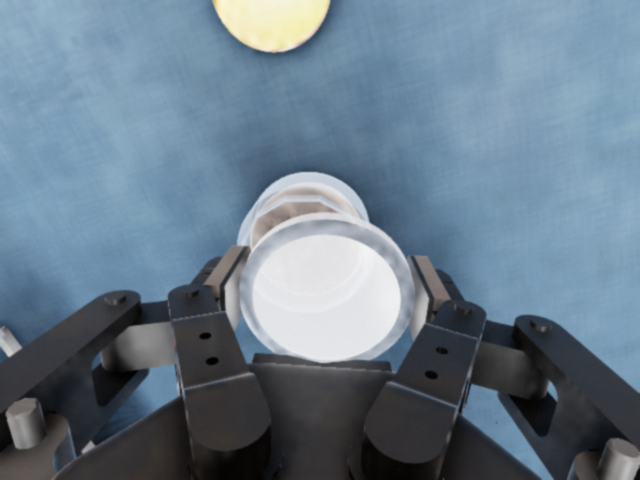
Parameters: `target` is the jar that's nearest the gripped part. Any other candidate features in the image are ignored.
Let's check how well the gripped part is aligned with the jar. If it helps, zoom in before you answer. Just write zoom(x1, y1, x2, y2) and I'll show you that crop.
zoom(150, 80, 490, 420)
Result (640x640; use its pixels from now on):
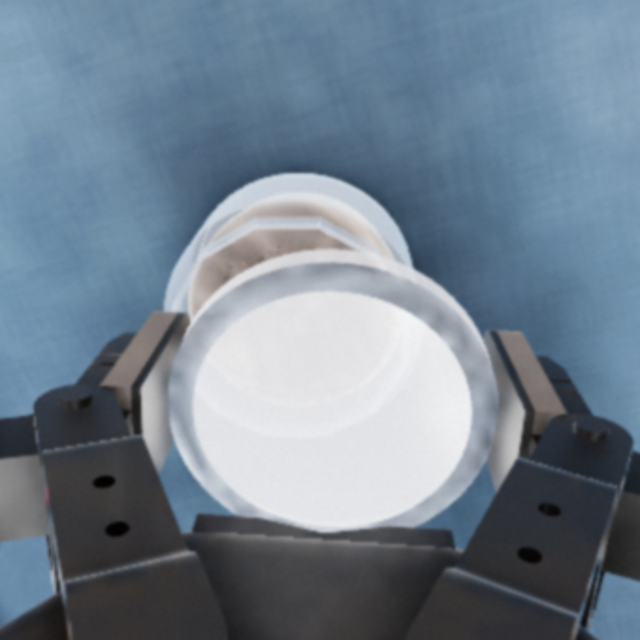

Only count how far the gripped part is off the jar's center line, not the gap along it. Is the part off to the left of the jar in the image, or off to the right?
It's off to the right.

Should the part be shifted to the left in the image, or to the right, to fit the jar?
It should be shifted to the left.

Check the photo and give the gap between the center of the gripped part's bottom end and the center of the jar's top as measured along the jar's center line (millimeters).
26.4 mm

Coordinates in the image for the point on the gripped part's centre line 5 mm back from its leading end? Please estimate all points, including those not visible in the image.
(331, 412)

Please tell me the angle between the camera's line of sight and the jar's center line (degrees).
26°

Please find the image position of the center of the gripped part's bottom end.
(332, 397)

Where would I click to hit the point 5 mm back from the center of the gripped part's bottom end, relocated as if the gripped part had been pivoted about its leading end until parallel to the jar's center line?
(331, 411)

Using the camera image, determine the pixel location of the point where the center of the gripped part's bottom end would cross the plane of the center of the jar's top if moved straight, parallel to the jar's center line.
(336, 338)

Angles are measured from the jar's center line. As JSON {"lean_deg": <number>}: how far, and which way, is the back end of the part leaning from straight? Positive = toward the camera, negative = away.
{"lean_deg": -2}

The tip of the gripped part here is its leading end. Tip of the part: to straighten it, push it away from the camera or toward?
Away
